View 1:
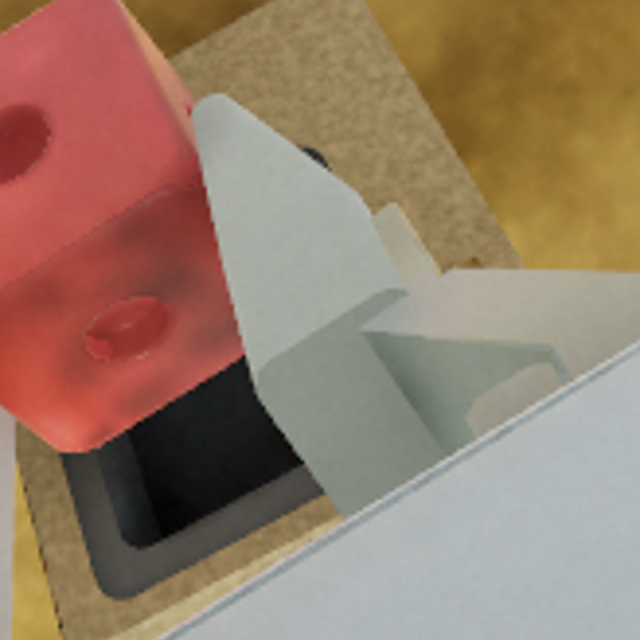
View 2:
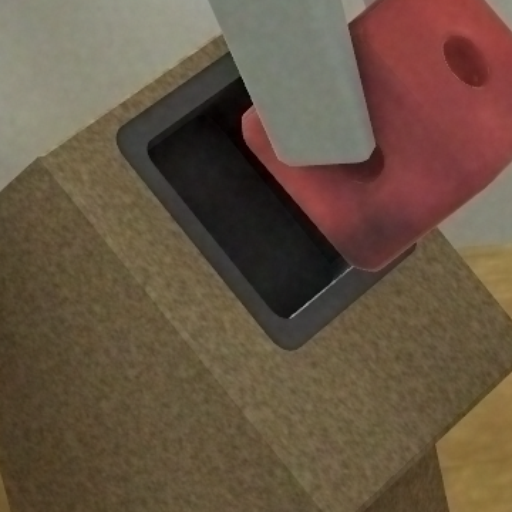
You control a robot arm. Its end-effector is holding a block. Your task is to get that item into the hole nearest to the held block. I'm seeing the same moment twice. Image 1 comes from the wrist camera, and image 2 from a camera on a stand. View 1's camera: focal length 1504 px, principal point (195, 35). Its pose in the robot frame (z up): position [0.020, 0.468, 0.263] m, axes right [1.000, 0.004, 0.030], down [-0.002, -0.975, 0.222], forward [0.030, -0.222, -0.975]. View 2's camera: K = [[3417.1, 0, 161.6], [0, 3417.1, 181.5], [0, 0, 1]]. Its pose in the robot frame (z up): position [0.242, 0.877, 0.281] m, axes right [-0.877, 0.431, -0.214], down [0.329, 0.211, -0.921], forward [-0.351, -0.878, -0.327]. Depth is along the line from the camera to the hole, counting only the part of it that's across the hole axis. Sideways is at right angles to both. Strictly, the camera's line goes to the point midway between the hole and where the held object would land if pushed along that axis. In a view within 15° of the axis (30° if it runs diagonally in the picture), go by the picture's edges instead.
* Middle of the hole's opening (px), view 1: (216, 356)
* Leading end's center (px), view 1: (149, 287)
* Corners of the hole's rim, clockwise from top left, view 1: (52, 312), (294, 176), (407, 407), (127, 559)
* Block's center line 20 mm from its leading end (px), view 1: (68, 204)
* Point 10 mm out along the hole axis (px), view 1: (183, 319)
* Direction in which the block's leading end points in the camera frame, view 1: [0.42, 0.57, 0.70]
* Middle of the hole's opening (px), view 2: (270, 190)
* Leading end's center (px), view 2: (338, 165)
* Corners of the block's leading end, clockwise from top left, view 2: (227, 131), (319, 51), (445, 199), (358, 284)
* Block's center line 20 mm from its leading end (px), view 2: (415, 103)
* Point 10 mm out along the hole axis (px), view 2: (306, 161)
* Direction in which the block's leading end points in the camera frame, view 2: [-0.58, 0.50, 0.65]
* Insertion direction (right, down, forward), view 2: [-0.56, 0.49, 0.67]
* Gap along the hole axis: 13.4 mm
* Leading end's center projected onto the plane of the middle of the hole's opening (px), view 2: (290, 205)
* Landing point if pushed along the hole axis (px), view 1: (195, 337)
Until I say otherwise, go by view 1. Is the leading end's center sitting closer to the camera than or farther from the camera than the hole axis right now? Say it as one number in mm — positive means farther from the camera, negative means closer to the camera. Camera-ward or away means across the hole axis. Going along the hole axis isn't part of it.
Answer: 4.3
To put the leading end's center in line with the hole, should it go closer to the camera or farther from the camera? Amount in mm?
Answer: 4.3 mm closer
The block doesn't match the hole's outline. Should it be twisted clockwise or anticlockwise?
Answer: clockwise
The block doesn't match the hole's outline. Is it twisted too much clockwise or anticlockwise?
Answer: anticlockwise
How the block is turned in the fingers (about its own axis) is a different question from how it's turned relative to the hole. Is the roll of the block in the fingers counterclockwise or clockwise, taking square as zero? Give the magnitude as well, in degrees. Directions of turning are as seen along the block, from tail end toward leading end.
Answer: 0.1° clockwise
